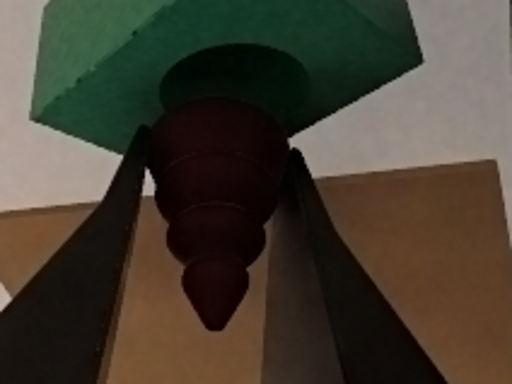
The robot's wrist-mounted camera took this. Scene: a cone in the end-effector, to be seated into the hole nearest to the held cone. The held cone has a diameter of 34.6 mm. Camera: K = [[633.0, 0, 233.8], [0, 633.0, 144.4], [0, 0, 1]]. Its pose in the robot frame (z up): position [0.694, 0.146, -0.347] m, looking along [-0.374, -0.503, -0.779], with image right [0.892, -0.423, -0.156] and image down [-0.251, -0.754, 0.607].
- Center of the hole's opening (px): (235, 93)
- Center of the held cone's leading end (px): (217, 135)
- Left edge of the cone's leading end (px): (158, 137)
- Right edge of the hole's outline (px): (311, 88)
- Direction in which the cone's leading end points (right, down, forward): [-0.01, -0.72, 0.70]
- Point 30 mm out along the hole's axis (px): (244, 209)
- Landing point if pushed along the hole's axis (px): (216, 120)
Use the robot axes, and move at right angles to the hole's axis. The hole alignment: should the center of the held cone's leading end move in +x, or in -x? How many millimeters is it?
9 mm +x
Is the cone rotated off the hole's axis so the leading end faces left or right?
Right
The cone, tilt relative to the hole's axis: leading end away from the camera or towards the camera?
Away
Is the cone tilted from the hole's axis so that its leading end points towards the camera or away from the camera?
Away
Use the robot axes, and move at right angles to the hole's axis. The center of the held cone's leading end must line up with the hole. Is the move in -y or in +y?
+y
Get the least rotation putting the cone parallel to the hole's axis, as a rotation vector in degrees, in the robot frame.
[13, -2, -2]
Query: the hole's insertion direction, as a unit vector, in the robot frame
[-0.04, 0.41, -0.91]
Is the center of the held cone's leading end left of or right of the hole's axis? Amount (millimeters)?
5 mm left
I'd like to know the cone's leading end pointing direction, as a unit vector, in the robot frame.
[-0.09, 0.19, -0.98]
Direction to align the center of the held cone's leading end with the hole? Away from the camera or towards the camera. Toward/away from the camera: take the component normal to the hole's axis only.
Towards
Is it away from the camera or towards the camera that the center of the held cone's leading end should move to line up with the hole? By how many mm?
11 mm towards
